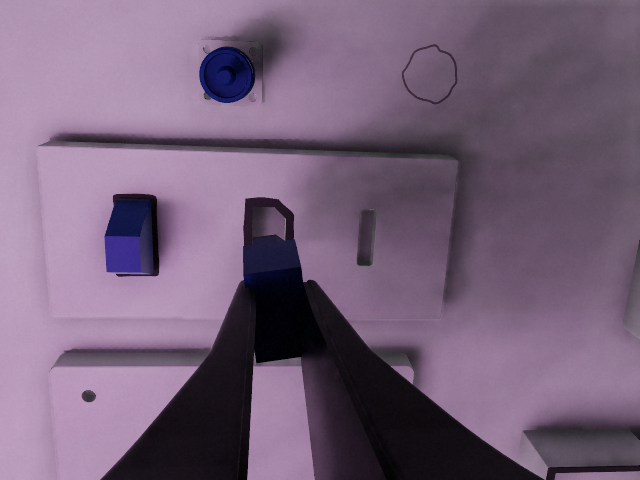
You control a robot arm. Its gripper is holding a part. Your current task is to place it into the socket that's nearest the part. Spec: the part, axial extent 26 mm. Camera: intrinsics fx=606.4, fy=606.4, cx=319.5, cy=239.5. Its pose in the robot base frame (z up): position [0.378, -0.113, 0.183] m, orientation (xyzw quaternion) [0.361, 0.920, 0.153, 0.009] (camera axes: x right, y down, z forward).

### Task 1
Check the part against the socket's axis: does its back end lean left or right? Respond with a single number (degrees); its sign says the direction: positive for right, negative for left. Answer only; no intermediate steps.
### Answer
+1
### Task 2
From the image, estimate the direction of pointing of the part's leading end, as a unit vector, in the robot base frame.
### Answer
[-0.03, -0.07, -1.00]
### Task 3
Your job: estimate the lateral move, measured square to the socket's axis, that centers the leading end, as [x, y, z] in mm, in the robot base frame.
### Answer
[0.3, -0.4, 0.0]
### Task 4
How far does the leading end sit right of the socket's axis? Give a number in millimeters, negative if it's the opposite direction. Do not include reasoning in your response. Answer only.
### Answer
+0.5
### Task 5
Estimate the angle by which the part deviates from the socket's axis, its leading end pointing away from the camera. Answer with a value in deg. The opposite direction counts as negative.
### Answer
-4
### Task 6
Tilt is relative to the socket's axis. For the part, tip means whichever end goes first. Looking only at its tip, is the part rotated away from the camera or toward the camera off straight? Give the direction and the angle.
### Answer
Toward the camera, 4°
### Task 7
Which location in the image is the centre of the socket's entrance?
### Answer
(268, 237)
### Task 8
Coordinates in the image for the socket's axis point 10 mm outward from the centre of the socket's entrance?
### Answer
(269, 248)
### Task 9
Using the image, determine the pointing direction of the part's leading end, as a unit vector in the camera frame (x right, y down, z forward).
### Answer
[-0.12, -0.35, 0.93]
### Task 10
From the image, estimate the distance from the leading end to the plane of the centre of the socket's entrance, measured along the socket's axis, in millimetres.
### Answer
24.7
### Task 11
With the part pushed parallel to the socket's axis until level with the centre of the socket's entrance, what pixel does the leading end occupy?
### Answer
(270, 238)
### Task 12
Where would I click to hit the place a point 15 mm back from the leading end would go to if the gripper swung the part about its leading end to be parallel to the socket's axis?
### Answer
(273, 288)
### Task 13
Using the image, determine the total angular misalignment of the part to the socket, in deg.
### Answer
4
